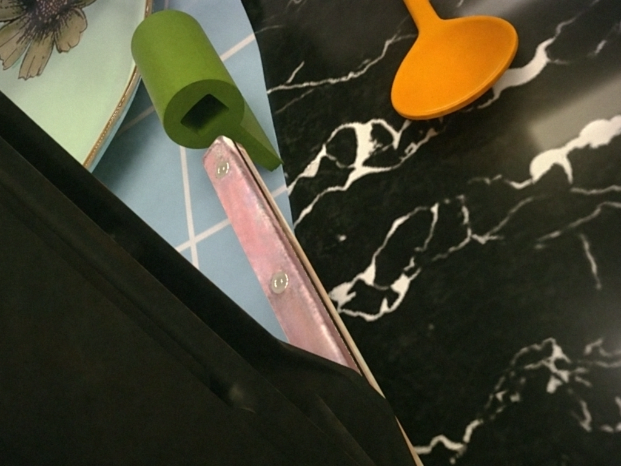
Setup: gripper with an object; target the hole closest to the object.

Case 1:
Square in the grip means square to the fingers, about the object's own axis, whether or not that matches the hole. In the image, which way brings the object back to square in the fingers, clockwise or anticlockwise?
clockwise
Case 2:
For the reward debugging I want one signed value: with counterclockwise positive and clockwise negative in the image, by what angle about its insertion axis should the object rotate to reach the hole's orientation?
-9°
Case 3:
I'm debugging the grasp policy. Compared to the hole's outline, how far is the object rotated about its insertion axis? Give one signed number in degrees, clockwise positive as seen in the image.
-9°
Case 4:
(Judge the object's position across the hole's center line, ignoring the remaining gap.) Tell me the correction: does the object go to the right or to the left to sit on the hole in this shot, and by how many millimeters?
To the right, 0.7 millimeters
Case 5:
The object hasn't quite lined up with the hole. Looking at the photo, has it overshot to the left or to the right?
It has overshot to the left.
